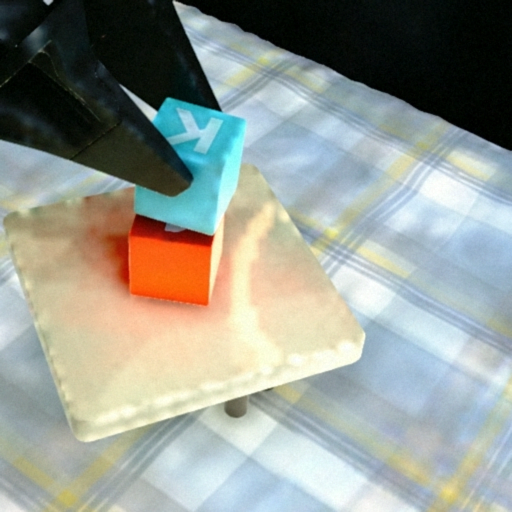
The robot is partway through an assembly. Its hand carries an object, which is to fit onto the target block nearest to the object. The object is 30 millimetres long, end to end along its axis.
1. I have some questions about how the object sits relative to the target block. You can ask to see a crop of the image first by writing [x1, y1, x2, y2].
[80, 110, 250, 280]
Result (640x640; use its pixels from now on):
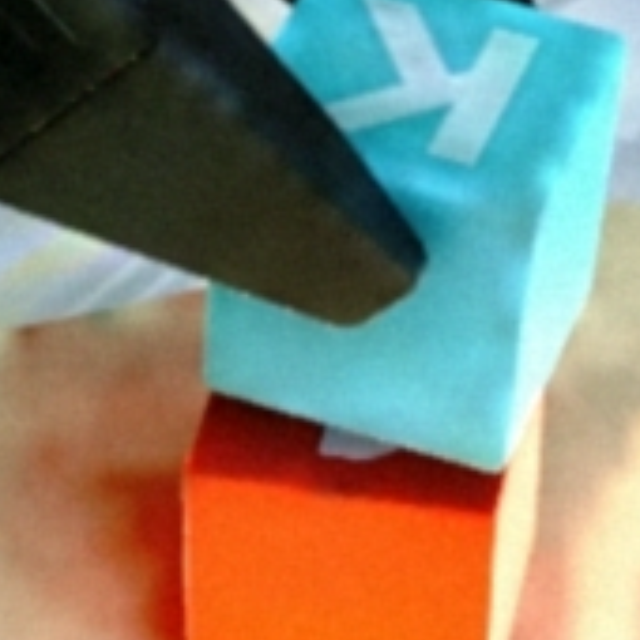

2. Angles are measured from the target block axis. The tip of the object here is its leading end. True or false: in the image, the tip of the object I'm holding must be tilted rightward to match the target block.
True

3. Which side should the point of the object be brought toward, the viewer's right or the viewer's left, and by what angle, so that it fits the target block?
The viewer's right, 3°

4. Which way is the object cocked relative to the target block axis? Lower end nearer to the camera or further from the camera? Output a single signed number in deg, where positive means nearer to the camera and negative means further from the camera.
-1

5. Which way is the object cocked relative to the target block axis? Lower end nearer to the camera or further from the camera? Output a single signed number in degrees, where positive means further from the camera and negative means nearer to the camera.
1

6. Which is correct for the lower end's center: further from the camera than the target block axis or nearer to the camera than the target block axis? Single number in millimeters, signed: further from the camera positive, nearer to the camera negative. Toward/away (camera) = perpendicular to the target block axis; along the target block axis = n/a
3.0

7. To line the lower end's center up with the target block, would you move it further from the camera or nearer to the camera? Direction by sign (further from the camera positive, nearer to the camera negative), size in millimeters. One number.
-3.0

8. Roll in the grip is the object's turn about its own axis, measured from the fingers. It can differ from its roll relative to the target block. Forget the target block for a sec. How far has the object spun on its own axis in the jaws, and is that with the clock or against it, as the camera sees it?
2 degrees against the clock

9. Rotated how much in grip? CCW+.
+2°

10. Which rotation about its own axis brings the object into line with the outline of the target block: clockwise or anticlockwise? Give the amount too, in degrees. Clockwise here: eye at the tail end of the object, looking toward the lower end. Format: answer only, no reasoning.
anticlockwise, 8°
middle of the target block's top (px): [369, 388]
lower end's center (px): [400, 336]
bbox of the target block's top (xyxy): [178, 266, 549, 518]
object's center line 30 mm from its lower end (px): [427, 83]
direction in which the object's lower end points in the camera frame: [-0.13, 0.70, 0.70]
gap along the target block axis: 4.0 mm
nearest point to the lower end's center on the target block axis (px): [370, 356]
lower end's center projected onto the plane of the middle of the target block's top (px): [399, 368]
